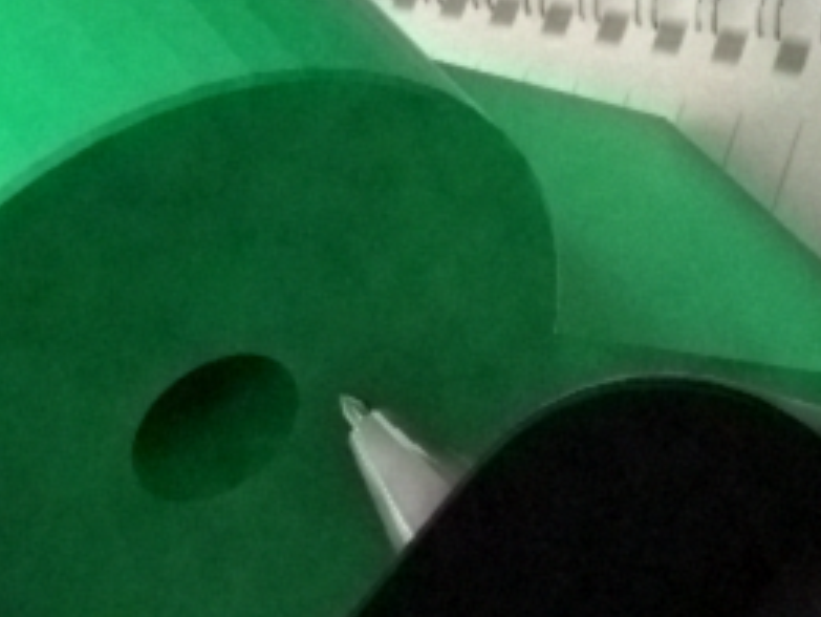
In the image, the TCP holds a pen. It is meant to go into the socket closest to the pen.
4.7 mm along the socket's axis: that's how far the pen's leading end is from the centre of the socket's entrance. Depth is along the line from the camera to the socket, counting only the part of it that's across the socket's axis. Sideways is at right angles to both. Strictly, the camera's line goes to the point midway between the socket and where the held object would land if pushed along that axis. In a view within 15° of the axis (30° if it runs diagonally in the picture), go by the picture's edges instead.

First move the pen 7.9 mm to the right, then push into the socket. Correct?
No. That move goes the wrong way. Swing the pen's tail end 2 degrees to the left and 16 degrees nearer to the camera, pivoting on its leading end. Move the pen 7.9 mm to the left. Then guide it straight in.
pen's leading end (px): (342, 395)
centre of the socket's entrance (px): (216, 428)
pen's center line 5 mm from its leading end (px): (387, 448)
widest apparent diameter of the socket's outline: 187 px
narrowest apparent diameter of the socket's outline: 121 px
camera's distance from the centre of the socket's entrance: 16.2 cm
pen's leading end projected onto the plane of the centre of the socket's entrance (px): (311, 355)
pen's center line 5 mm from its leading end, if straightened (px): (378, 440)
